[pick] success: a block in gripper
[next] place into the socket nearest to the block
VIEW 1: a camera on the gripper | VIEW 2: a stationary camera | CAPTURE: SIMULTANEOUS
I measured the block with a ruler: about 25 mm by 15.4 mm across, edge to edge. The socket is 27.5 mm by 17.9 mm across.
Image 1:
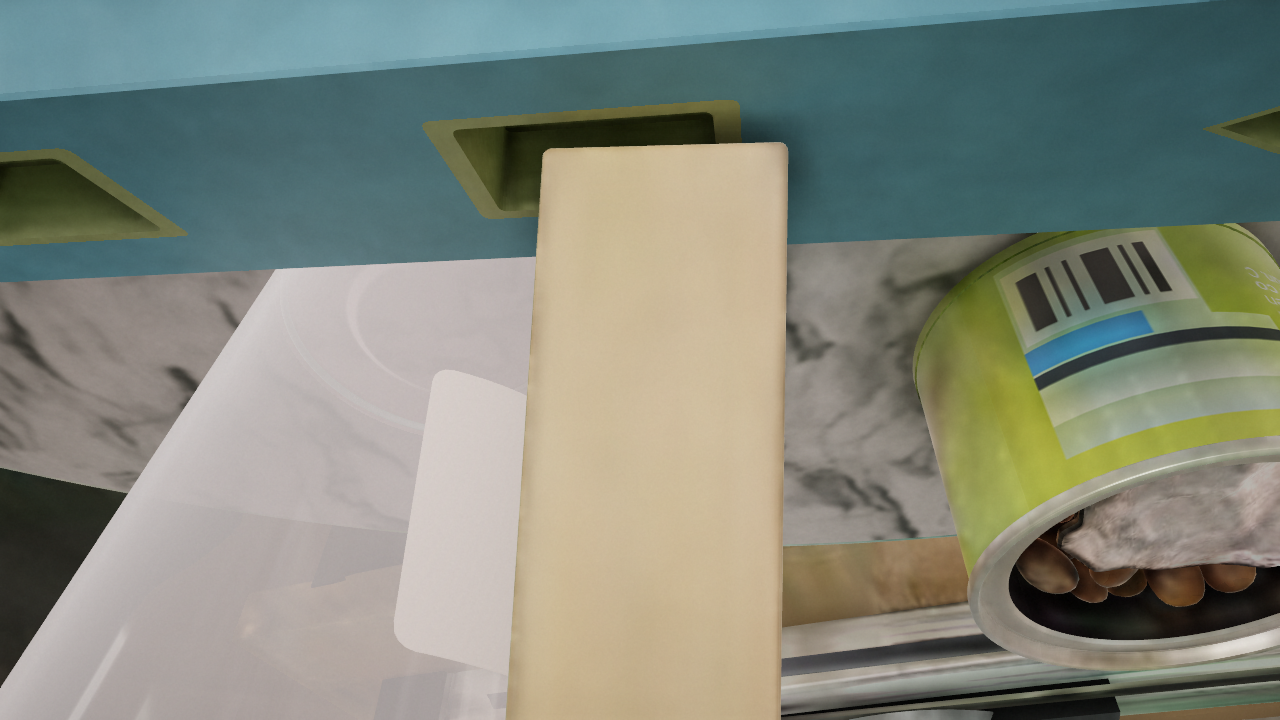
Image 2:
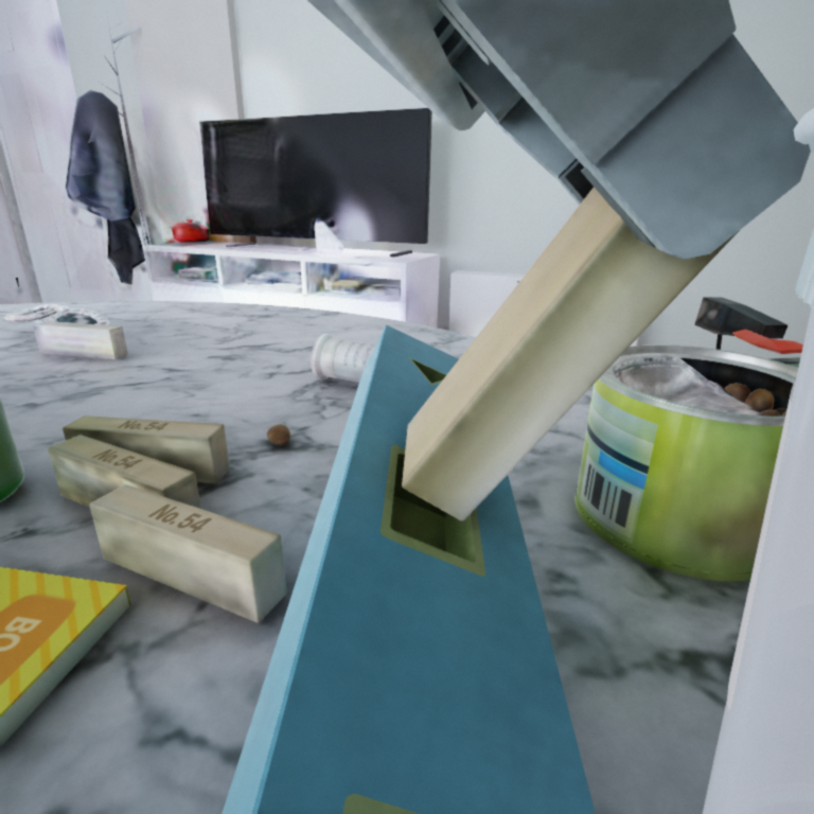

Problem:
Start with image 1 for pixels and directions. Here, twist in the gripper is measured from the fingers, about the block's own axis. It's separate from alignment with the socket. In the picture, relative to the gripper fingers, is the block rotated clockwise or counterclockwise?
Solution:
It's rotated counterclockwise.
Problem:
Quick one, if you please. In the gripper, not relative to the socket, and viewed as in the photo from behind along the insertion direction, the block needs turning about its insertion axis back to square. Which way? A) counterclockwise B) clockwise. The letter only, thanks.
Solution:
B
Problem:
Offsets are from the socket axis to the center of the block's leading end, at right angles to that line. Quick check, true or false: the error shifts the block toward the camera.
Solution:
True
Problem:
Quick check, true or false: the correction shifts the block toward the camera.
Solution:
False
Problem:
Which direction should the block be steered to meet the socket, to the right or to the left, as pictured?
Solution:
It should be steered to the left.
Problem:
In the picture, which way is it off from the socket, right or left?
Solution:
right
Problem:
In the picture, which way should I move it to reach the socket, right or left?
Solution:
left
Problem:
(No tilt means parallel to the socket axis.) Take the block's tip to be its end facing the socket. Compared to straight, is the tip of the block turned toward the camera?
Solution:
Yes
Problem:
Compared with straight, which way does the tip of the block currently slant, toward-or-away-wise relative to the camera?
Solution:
Toward the camera
